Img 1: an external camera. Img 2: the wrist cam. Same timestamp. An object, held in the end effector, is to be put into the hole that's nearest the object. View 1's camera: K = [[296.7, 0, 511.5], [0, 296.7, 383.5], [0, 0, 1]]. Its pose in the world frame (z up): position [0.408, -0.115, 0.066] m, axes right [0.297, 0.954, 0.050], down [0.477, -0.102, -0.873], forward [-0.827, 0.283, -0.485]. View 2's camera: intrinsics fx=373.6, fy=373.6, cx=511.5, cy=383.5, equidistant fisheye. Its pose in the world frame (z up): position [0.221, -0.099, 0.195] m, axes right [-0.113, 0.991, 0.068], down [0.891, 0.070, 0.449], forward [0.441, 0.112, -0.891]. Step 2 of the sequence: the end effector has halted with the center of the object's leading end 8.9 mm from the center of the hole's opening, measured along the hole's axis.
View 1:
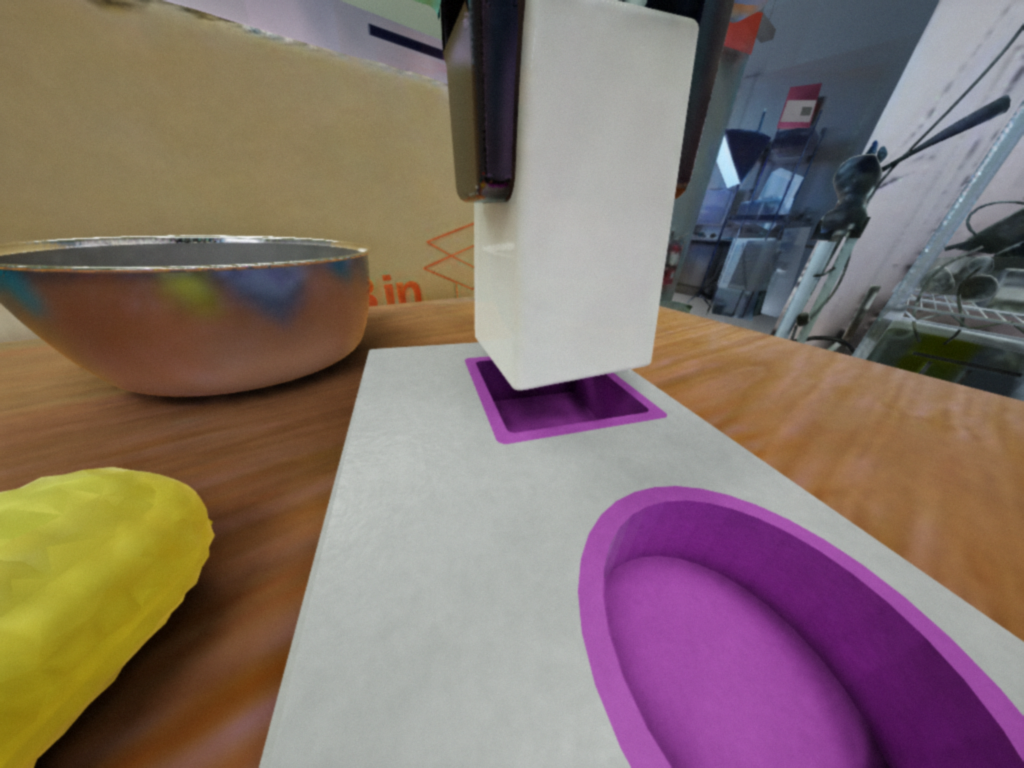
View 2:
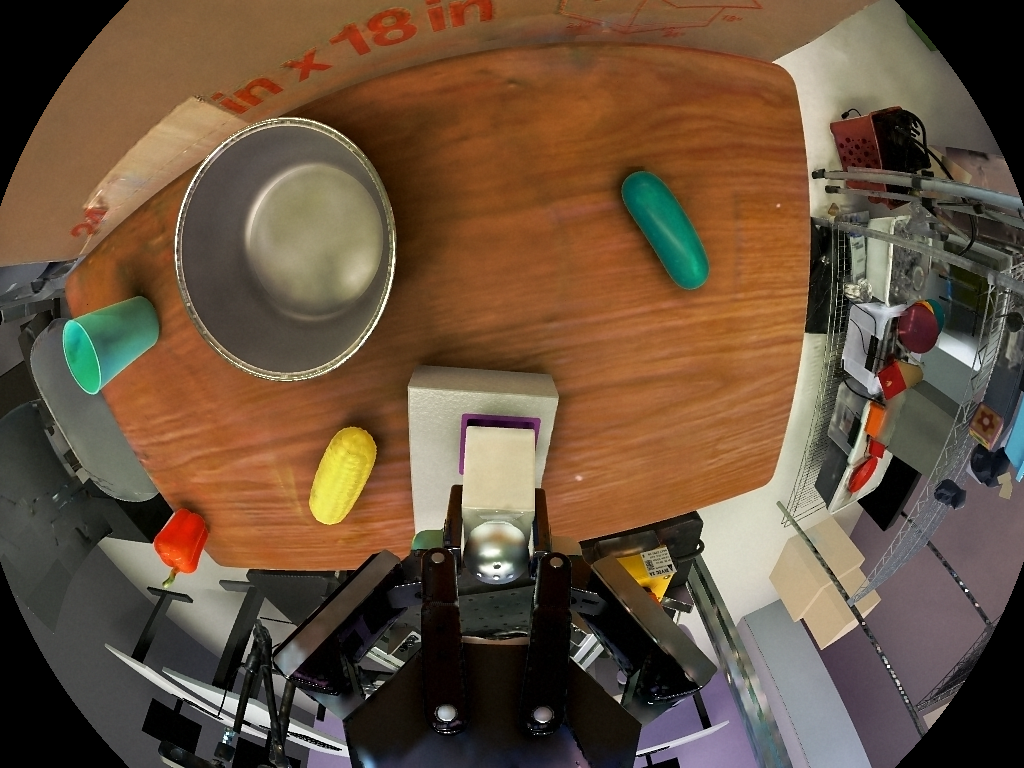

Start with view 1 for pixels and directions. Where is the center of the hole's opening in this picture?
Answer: (552, 383)
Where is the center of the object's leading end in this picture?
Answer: (553, 350)
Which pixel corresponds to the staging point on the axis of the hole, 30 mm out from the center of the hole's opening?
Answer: (568, 267)
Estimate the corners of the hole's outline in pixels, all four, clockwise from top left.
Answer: (474, 361), (579, 353), (651, 411), (508, 433)
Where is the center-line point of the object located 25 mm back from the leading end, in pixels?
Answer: (559, 247)
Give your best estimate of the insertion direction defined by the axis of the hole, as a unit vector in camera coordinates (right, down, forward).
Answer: [-0.05, 0.87, 0.49]
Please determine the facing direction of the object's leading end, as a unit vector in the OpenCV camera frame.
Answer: [0.01, 0.87, 0.49]
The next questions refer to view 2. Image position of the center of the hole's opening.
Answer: (498, 447)
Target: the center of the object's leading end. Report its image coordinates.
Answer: (499, 454)
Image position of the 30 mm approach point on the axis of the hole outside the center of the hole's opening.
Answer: (500, 484)
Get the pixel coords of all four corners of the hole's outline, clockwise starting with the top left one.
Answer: (467, 418), (535, 422), (526, 473), (464, 470)
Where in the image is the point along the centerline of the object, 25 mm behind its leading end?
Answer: (498, 485)
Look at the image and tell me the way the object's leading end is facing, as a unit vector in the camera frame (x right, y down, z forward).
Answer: [-0.01, -0.43, 0.90]
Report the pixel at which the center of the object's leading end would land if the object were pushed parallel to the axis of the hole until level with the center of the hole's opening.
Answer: (498, 444)
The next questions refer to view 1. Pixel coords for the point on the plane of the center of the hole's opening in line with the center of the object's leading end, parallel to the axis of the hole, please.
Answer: (549, 379)
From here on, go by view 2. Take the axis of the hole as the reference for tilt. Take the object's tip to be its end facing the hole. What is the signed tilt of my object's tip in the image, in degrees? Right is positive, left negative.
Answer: 3°
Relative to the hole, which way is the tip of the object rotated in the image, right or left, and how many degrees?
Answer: Right, 3 degrees
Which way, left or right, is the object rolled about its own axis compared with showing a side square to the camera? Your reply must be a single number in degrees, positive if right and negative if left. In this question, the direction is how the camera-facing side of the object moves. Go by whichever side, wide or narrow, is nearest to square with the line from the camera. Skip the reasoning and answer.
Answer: +1
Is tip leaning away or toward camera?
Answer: away
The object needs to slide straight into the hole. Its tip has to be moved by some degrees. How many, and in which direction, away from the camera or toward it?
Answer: 2 degrees, toward the camera.
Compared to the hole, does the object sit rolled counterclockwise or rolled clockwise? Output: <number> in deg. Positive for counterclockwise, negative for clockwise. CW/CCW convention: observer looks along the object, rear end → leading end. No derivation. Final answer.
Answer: +3
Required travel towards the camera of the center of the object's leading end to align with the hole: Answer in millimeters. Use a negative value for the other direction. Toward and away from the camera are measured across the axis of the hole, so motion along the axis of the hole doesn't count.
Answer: -2.2
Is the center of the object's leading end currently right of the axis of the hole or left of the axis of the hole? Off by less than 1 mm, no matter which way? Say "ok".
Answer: ok
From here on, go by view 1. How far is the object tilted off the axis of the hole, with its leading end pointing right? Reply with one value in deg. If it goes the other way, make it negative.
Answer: +4
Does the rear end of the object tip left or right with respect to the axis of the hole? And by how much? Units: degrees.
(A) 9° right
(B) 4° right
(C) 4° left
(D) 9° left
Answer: C
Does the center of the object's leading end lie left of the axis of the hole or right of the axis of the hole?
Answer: left
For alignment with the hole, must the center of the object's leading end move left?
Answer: no
